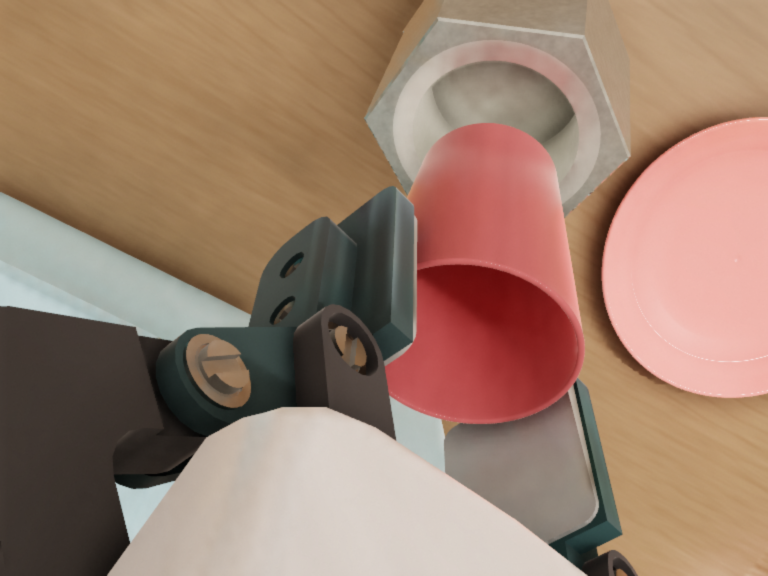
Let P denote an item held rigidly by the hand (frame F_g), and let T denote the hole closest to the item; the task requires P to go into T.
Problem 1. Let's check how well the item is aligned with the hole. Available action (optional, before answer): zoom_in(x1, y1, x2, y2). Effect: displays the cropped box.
zoom_in(250, 40, 670, 460)
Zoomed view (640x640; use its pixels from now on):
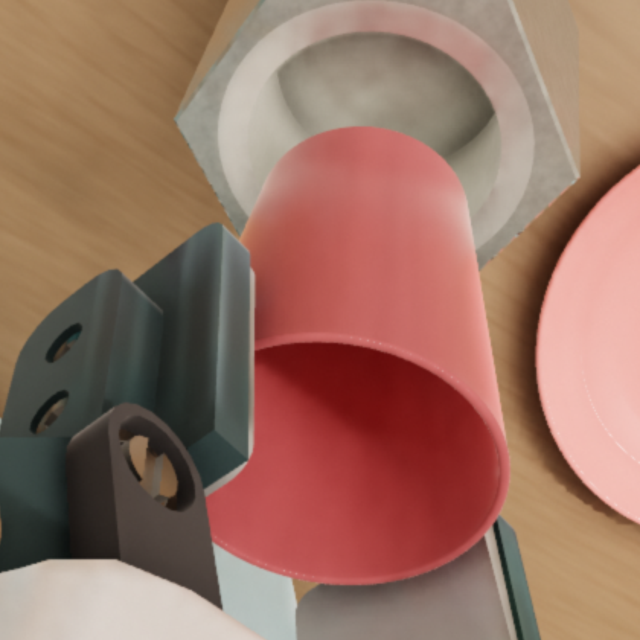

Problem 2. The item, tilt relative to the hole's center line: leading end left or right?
Left

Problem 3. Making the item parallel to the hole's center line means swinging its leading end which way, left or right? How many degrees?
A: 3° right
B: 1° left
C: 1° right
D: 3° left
A

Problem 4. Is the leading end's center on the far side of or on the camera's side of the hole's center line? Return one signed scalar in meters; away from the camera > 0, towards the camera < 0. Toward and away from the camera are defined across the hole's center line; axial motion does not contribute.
0.0070

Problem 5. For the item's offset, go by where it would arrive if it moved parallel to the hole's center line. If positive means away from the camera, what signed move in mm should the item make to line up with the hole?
-7.0 mm

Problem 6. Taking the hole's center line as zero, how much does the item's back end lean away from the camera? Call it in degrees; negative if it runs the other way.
0
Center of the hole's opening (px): (371, 149)
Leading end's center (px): (362, 217)
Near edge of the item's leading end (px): (382, 126)
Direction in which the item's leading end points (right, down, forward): [0.16, -0.66, 0.74]
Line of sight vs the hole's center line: 31°
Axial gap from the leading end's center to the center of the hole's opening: 0.0076 m
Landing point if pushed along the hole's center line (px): (368, 189)
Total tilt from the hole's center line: 3°
